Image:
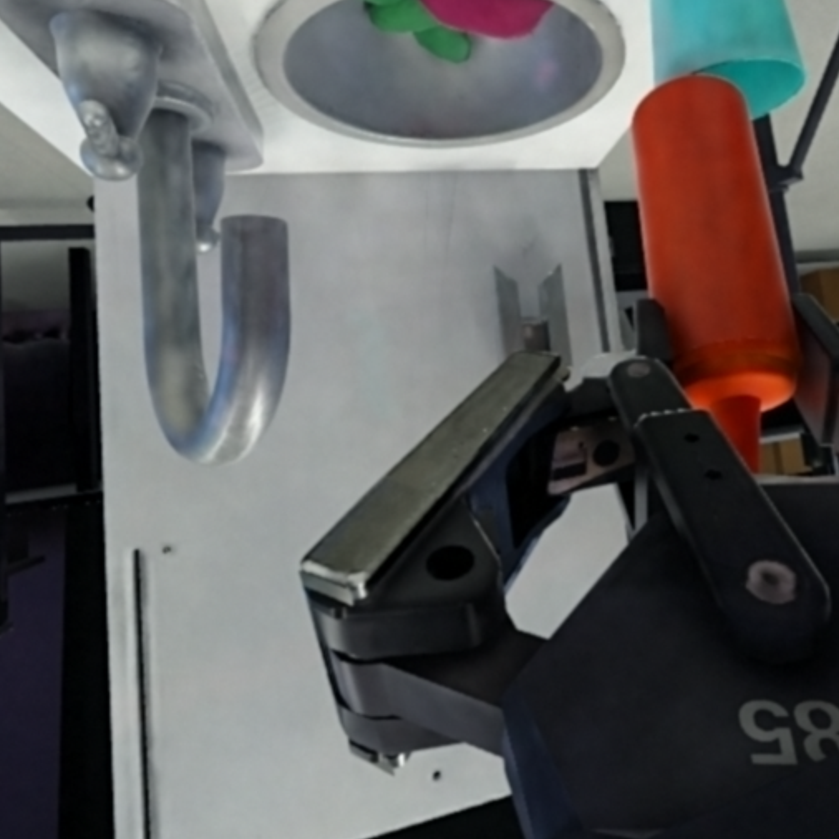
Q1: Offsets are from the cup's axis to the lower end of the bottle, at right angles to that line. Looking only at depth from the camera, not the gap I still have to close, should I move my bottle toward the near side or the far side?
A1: Toward the far side.
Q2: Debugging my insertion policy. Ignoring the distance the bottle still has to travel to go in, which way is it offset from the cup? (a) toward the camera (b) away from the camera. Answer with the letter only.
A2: a
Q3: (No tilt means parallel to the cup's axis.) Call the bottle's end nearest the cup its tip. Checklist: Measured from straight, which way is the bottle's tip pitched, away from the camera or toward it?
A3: The tip is pitched 23° away from the camera.
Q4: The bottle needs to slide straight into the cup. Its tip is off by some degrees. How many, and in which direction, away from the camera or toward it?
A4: 23 degrees, away from the camera.
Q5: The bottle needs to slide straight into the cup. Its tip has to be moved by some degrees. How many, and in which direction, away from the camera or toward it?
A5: 23 degrees, toward the camera.
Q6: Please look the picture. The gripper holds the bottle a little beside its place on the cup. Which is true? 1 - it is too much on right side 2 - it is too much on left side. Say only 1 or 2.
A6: 2
